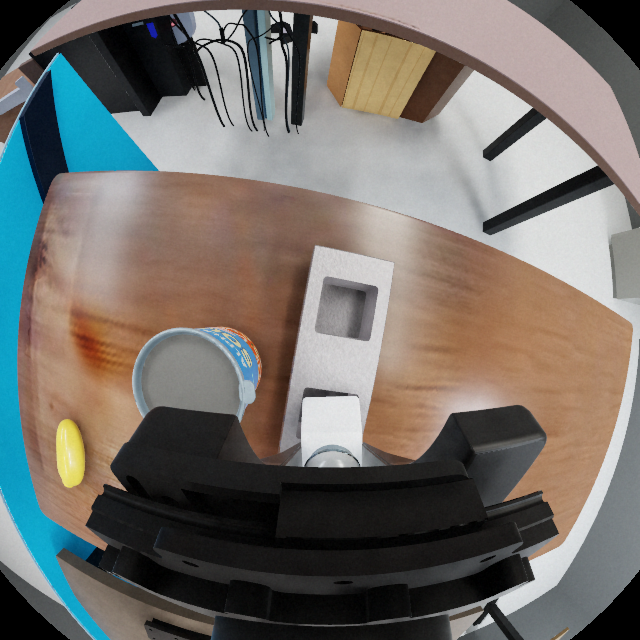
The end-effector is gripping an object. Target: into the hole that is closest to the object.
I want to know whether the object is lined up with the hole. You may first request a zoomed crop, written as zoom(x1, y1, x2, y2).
zoom(280, 380, 420, 520)
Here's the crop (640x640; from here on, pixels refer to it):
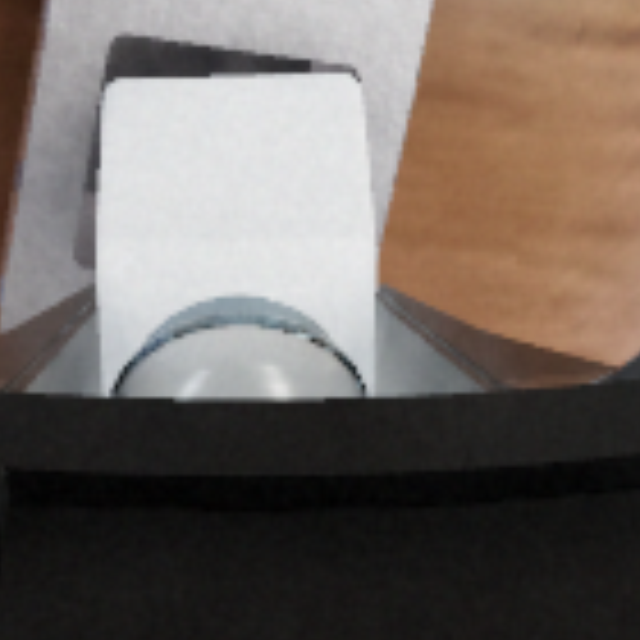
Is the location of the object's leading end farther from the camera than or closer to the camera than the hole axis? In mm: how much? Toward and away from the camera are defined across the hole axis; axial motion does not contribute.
2.7 mm farther
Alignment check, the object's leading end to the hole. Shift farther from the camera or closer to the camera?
closer
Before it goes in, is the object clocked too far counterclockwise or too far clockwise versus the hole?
counterclockwise
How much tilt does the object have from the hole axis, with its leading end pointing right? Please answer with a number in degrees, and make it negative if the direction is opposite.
7
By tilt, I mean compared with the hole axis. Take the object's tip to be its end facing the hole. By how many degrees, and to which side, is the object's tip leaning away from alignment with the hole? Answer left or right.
7 degrees, right
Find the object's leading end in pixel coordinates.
(234, 189)
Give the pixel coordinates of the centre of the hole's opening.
(216, 170)
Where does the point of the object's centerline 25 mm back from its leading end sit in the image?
(236, 261)
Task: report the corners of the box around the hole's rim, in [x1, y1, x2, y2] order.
[70, 30, 363, 295]
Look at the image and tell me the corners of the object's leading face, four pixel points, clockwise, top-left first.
(105, 76), (358, 70), (357, 293), (115, 298)
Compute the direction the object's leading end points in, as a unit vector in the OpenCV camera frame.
[0.03, -0.03, 1.00]
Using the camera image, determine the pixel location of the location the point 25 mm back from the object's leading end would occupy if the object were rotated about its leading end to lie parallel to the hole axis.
(259, 254)
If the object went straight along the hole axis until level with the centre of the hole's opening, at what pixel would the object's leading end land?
(231, 182)
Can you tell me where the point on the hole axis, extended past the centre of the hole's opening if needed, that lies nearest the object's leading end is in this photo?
(219, 177)
